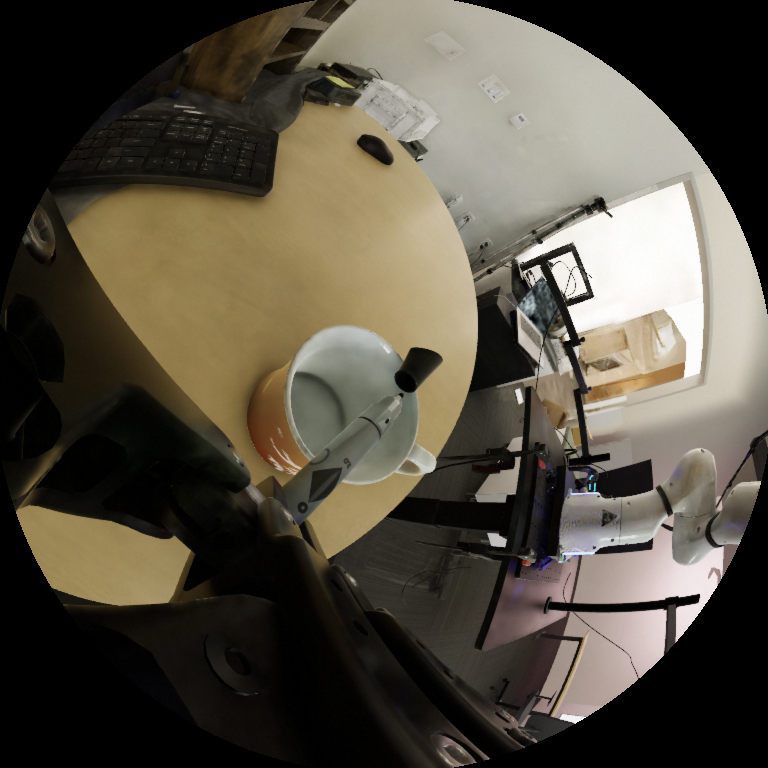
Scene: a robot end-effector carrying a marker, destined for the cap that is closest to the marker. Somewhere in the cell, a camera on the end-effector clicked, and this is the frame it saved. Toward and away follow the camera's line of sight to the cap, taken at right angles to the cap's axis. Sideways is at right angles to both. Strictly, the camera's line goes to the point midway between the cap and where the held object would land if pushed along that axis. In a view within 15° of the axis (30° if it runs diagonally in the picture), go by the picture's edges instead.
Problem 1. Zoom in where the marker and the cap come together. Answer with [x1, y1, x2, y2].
[360, 350, 460, 450]
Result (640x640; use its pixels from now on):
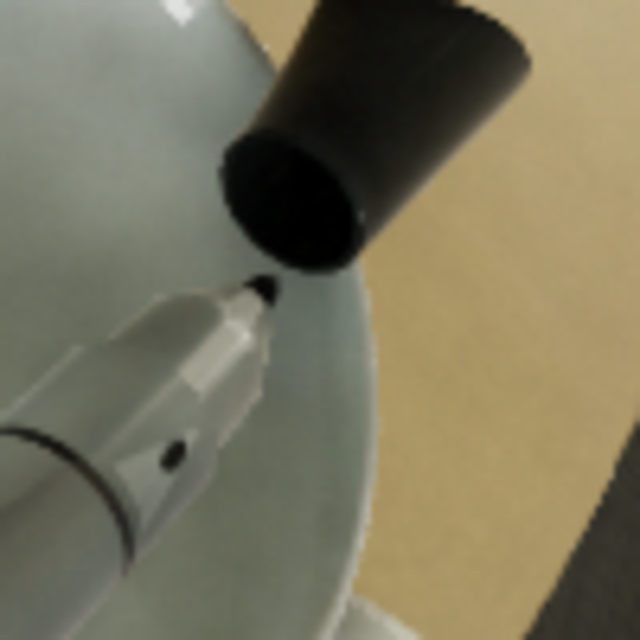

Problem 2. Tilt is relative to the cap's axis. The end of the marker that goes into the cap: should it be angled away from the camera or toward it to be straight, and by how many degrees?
Toward the camera, 6°

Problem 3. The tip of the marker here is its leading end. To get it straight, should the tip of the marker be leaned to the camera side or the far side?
Lean it 6° to the camera side.

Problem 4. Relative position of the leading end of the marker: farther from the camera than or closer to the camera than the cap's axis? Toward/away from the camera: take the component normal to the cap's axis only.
closer

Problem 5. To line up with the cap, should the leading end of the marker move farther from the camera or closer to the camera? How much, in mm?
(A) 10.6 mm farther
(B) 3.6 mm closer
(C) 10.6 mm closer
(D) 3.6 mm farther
D
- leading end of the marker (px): (278, 274)
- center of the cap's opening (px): (290, 204)
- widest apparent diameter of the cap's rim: 147 px
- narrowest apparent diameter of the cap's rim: 100 px
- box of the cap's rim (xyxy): [229, 140, 354, 266]
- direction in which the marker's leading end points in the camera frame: [0.52, -0.46, 0.72]
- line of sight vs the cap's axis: 46 degrees
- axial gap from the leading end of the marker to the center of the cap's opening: 10.6 mm
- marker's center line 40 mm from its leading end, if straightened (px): (2, 559)
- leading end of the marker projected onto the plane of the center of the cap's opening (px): (337, 213)
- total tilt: 6 degrees
